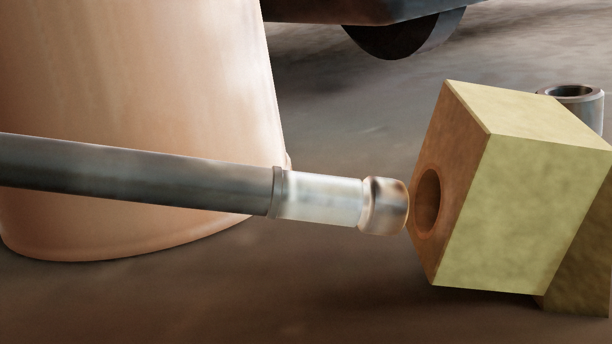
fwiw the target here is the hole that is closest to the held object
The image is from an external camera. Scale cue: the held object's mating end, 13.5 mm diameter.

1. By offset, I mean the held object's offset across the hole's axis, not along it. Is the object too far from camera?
No
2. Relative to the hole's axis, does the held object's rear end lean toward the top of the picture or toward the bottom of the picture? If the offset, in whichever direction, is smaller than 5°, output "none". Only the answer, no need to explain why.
none
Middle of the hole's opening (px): (426, 201)
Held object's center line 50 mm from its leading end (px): (186, 182)
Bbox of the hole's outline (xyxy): [414, 168, 440, 234]
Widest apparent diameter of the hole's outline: 66 px
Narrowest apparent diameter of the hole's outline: 25 px
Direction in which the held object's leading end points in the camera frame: [0.98, 0.13, 0.18]
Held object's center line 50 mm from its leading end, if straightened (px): (186, 182)
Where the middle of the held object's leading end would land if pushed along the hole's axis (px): (428, 211)
